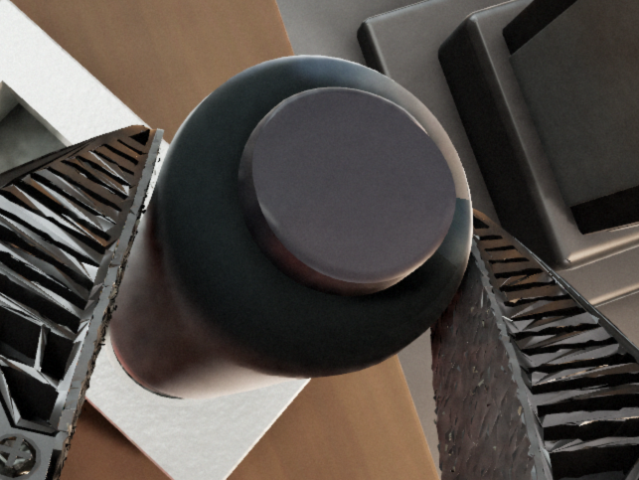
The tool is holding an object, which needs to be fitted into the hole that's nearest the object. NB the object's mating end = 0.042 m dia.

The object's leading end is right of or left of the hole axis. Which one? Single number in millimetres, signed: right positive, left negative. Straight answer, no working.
-0.3
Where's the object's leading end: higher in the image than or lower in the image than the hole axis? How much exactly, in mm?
Higher, 0.2 mm
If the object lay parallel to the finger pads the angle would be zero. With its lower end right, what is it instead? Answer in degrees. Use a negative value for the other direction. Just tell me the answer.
-4
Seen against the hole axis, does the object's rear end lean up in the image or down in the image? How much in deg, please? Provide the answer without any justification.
Up, 8 deg
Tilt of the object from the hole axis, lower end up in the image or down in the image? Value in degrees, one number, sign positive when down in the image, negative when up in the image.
8
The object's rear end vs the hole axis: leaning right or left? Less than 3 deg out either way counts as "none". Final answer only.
Right
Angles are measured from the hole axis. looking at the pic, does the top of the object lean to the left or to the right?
right
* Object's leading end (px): [181, 321]
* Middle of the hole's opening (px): [182, 322]
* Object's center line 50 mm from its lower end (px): [224, 286]
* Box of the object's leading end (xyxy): [108, 249, 252, 397]
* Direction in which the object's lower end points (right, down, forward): [-0.25, 0.34, 0.91]
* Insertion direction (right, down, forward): [-0.07, 0.21, 0.98]
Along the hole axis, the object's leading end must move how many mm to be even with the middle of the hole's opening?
Hard to tell from nearly end-on: roughly 0 to 25 mm. A side view would help.
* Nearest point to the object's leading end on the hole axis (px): [182, 322]
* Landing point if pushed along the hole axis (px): [181, 322]
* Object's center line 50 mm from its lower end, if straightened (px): [181, 319]
